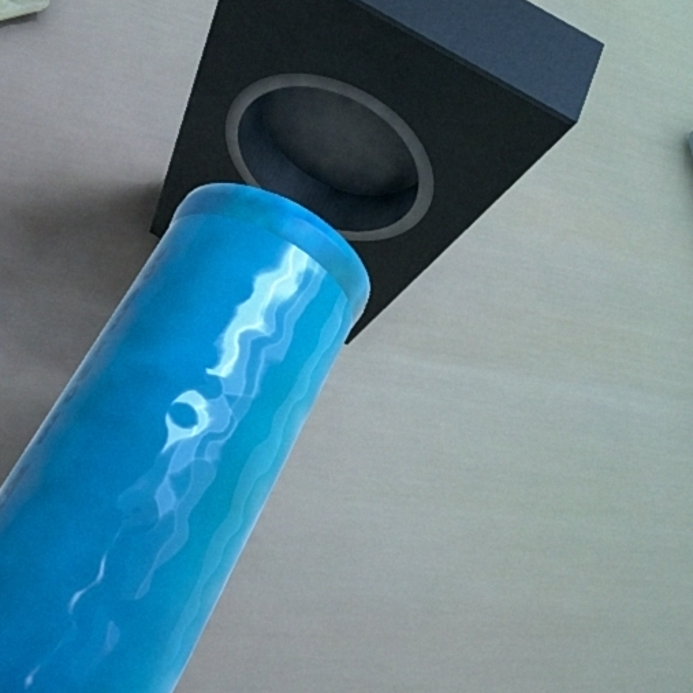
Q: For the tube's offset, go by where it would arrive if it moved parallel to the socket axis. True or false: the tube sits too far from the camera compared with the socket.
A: False

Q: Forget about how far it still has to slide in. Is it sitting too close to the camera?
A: Yes

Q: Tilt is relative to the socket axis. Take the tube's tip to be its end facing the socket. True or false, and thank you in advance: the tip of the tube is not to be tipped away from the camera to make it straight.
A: False
